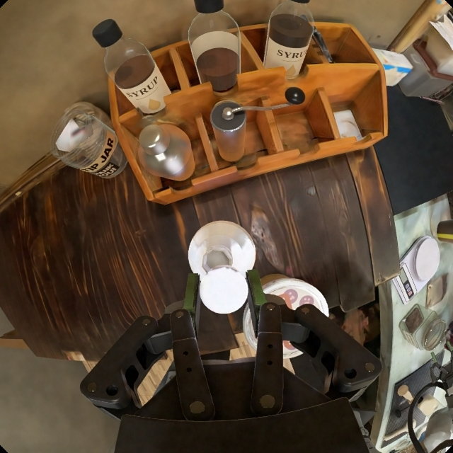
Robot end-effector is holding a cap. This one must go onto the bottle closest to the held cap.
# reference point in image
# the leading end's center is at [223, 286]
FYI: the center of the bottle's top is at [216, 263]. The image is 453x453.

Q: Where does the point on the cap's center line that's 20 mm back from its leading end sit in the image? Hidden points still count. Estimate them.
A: [223, 291]

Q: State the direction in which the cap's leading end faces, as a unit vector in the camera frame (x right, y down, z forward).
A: [0.00, 0.10, 0.99]

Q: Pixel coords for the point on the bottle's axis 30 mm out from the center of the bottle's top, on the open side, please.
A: [212, 269]

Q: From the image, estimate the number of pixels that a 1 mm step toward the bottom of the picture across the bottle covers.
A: 1.1

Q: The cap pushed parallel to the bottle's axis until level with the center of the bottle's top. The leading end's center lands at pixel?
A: [226, 276]

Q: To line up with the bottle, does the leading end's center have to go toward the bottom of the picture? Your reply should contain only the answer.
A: no

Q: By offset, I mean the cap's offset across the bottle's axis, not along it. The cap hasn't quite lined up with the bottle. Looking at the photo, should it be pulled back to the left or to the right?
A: It should be pulled back to the left.

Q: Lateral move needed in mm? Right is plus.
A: -8.9 mm

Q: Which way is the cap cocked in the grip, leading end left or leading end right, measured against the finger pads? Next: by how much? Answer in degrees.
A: right, 1 deg

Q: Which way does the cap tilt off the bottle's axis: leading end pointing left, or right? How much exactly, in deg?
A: left, 3 deg

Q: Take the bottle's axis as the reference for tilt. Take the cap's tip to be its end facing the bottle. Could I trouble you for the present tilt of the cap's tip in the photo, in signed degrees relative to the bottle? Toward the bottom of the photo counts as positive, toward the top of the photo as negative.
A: +6°

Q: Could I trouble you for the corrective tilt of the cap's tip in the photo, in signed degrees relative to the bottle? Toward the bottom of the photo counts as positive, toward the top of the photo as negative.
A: -6°

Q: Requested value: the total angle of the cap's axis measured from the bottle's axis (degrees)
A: 7 deg
